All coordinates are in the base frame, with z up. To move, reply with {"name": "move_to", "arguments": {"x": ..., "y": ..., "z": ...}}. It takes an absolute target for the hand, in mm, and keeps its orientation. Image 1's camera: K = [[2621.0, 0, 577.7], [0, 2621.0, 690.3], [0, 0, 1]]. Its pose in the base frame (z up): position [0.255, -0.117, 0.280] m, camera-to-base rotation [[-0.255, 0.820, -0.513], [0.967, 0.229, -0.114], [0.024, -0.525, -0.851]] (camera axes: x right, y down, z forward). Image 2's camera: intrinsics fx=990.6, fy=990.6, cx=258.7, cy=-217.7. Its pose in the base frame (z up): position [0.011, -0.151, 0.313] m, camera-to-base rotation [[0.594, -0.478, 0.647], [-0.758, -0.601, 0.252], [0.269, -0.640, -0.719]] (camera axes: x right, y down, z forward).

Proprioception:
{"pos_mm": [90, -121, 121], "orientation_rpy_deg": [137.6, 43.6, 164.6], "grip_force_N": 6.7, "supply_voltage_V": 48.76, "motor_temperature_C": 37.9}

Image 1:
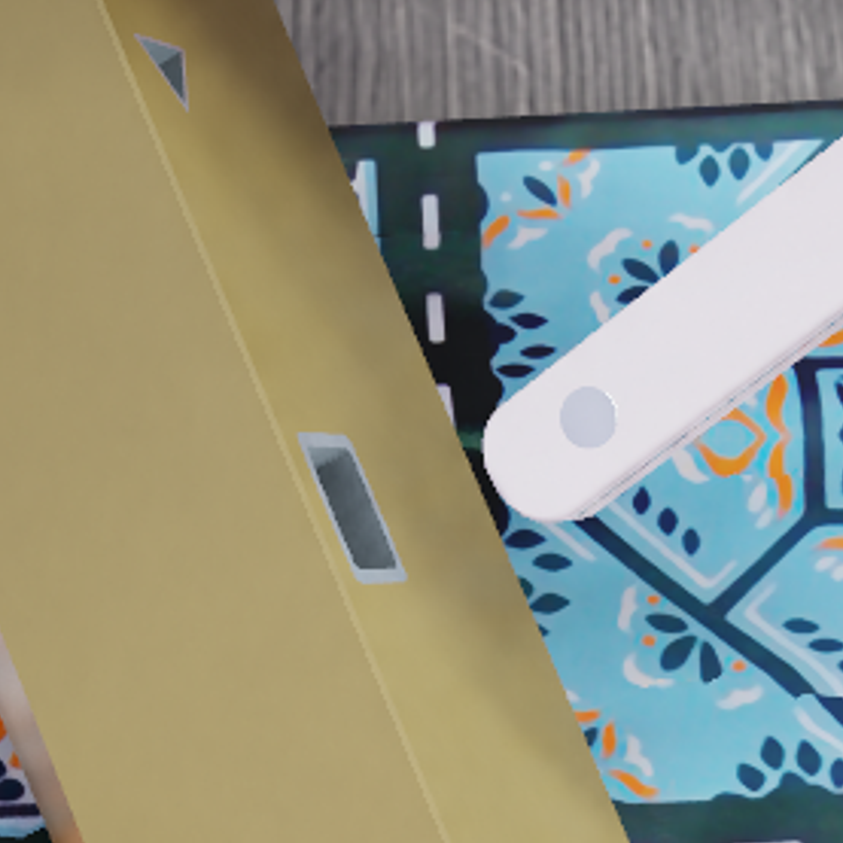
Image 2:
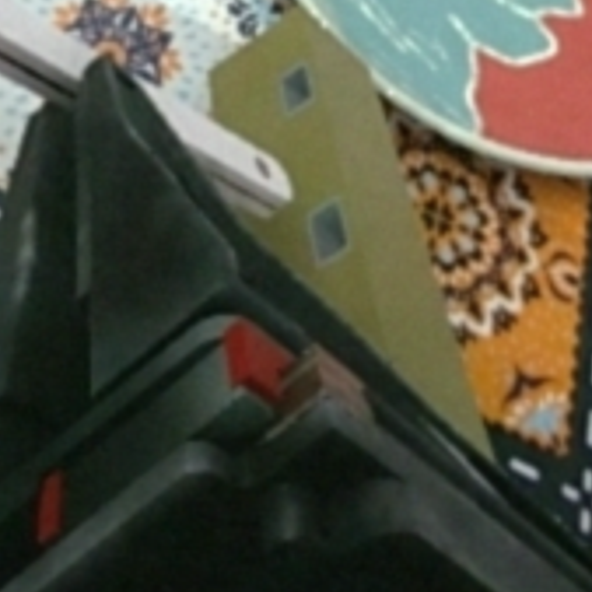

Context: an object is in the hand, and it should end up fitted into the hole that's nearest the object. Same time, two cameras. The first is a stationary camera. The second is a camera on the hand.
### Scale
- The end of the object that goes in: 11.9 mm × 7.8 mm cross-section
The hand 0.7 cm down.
{"name": "move_to", "arguments": {"x": 90, "y": -121, "z": 114}}
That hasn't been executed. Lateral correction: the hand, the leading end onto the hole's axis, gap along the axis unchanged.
{"name": "move_to", "arguments": {"x": 89, "y": -125, "z": 125}}
